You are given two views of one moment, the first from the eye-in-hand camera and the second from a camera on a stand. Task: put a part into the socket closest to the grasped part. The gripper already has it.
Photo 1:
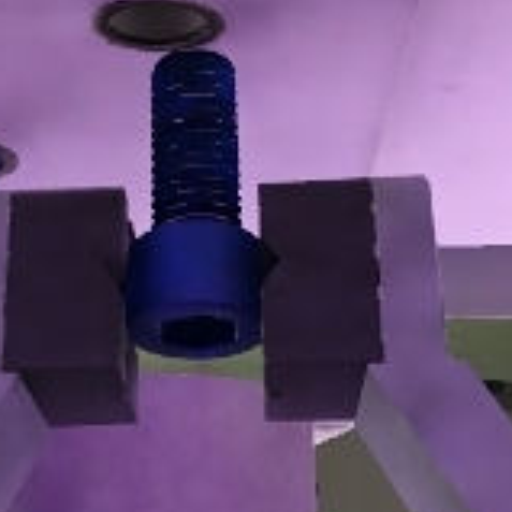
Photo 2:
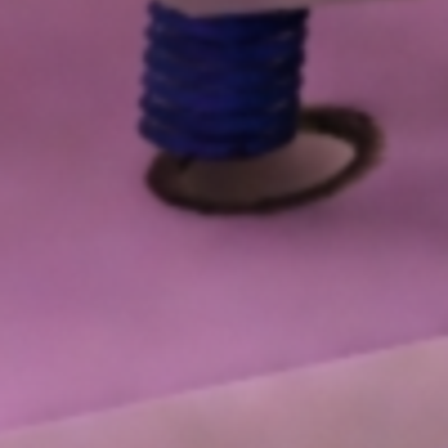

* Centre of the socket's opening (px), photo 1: (156, 25)
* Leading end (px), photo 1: (193, 69)
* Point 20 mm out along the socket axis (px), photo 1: (155, 226)
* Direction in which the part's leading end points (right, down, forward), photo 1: [0.01, -0.87, 0.49]
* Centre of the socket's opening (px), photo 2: (266, 159)
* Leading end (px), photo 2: (217, 131)
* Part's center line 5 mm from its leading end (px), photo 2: (225, 40)
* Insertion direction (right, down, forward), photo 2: [0.12, 0.86, 0.49]
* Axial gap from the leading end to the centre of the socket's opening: 3.6 mm
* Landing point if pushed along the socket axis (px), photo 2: (228, 195)
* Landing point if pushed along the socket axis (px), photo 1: (192, 35)
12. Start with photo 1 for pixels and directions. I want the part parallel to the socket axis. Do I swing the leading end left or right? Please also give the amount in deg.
Left, 0.2°
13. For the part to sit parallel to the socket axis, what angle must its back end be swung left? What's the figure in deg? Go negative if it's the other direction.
-0.2
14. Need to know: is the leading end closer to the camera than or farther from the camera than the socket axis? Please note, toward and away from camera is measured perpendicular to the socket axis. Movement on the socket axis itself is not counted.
Farther
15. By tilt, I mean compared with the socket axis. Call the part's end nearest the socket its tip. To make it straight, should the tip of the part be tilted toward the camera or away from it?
The tip should be tilted 13.6° toward the camera.
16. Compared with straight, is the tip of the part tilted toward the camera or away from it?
The tip is tilted 13.6° away from the camera.
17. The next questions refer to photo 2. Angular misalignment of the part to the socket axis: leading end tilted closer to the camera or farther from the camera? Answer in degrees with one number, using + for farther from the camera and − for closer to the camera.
-0.7
